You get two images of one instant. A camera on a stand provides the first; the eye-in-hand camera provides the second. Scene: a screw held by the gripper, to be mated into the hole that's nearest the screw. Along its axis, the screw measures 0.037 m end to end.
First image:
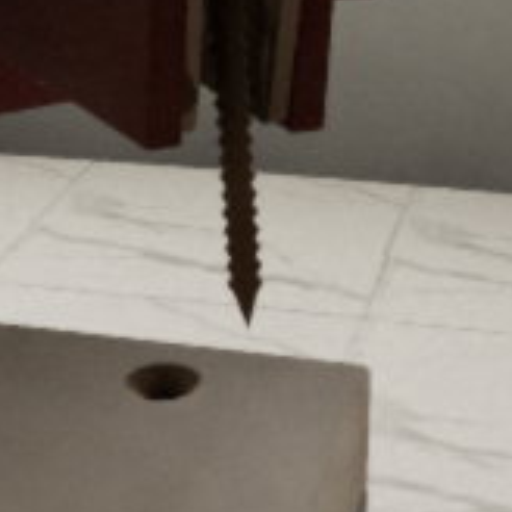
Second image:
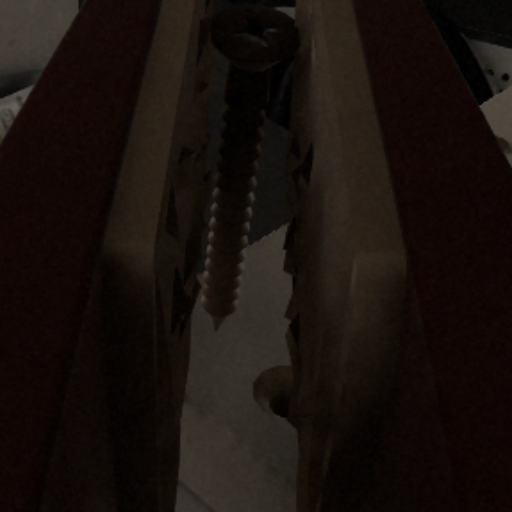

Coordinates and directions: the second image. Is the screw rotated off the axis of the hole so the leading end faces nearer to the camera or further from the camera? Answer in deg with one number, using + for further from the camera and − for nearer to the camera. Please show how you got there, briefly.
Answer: If it were straight, the screw would be seen about 44° from end-on
It's seen about 38° from end-on
Its top leans 44 - 38 = 6° nearer to the camera, so its leading end points further from the camera
Answer: 6
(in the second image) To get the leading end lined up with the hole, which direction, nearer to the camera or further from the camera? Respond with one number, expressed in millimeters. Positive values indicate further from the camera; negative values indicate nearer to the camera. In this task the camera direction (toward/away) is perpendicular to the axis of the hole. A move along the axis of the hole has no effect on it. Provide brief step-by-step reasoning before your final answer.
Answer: The second image: leading end at (215, 332), hole at (289, 392)
The first image: leading end at (248, 329), hole at (163, 381)
Let g be the gap along the axis, d the offset away from the second image's camera, and s the offset to the right in the second image
s ≈ -8.5 mm
In the second image it looks 4.4 mm out along the axis: 0.66 g + 0.75 d + 0.05 s = 4.4
In the first image it looks 4.8 mm out along the axis: 0.88 g - 0.46 d - 0.15 s = 4.8
Solving: g = 5.0 mm, d = 2.0 mm
Answer: -2.0
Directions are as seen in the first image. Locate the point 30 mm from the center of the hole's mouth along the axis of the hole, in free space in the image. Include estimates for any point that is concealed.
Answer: (150, 94)
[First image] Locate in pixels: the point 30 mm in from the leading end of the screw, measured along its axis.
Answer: (226, 28)
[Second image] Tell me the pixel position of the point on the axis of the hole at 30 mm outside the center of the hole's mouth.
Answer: (339, 155)
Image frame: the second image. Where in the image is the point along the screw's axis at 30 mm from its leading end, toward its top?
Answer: (246, 98)
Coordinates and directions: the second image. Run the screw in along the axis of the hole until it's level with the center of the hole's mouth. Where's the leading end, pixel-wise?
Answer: (211, 365)
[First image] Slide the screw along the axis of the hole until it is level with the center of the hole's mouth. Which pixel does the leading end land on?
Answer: (248, 374)
